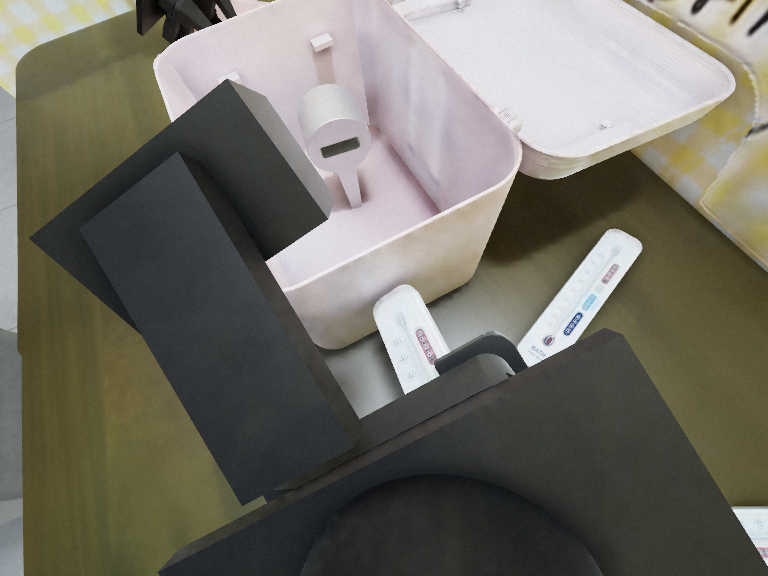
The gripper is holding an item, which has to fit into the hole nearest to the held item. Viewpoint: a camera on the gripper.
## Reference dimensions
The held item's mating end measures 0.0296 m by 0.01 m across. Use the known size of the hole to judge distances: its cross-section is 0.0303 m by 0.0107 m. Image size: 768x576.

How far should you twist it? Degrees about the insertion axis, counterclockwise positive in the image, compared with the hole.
-22

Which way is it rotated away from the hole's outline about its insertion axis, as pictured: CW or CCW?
CCW

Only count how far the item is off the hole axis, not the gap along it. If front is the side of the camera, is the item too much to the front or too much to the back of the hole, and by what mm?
Too much to the back, 2 mm.

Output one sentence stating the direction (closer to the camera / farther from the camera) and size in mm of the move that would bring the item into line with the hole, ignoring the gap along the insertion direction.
Move it 2 mm closer to the camera.

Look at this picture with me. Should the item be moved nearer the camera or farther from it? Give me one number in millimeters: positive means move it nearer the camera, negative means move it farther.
+2 mm

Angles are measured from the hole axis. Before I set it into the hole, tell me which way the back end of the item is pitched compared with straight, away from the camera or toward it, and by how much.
Toward the camera by 13°

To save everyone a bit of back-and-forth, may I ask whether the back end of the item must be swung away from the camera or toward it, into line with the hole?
Away

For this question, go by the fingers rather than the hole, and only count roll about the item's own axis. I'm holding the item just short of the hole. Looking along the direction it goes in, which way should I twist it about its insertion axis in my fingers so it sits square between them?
Clockwise

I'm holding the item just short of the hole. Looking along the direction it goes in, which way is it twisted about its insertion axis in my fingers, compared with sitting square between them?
Counterclockwise

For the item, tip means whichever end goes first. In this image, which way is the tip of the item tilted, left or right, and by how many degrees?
Left, 5 degrees

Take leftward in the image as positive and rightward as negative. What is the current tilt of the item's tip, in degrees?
5°
